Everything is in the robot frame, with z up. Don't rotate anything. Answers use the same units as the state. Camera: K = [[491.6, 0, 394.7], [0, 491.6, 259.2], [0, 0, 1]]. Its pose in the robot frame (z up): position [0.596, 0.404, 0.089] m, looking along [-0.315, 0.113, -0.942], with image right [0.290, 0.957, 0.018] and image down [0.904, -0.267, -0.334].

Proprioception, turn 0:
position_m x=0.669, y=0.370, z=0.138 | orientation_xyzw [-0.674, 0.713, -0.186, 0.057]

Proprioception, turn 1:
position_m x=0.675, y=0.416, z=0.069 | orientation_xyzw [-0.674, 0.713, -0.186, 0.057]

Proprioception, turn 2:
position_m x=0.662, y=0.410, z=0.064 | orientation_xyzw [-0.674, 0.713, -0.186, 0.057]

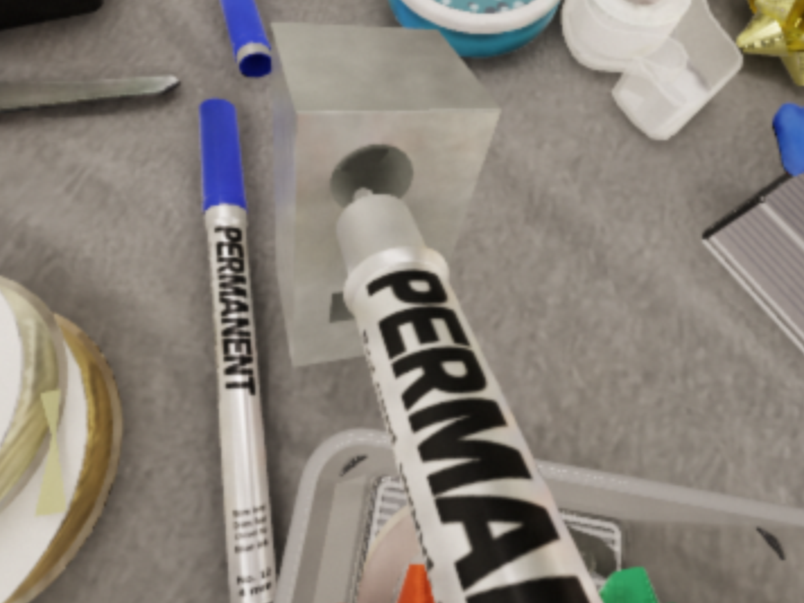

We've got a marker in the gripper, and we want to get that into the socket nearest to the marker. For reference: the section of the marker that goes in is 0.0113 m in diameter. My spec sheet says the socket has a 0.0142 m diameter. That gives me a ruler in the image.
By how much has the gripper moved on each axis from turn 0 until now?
x=-0.007, y=0.040, z=-0.074
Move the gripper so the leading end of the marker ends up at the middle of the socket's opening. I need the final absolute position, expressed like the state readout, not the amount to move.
x=0.660, y=0.412, z=0.062
